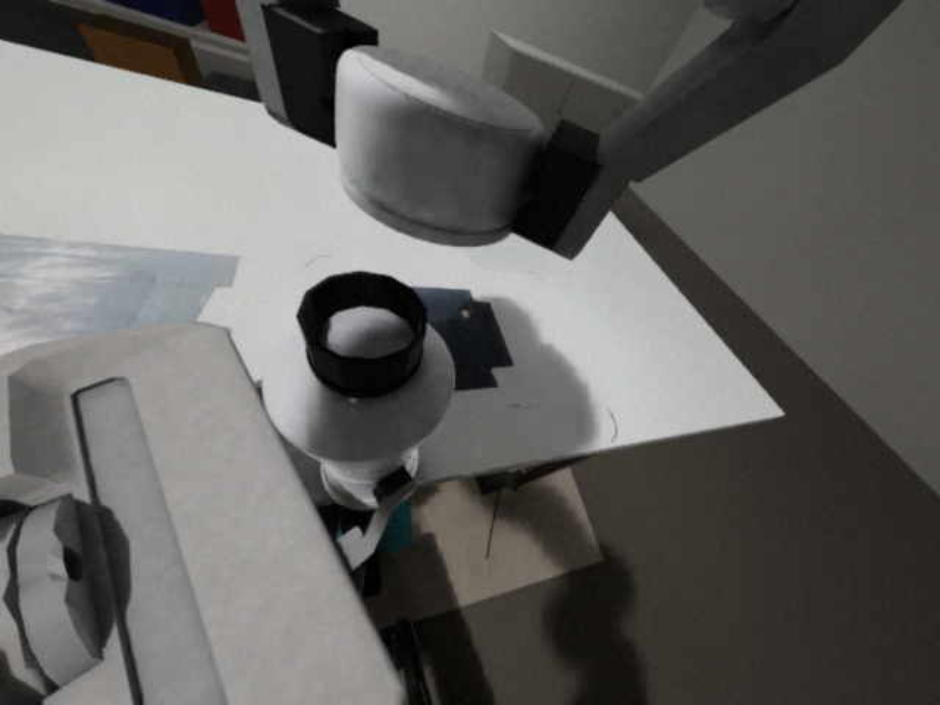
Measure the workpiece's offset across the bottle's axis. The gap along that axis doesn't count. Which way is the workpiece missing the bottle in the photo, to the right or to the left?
It's missing it to the right.
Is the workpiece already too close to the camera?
No
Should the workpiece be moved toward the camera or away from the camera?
toward the camera
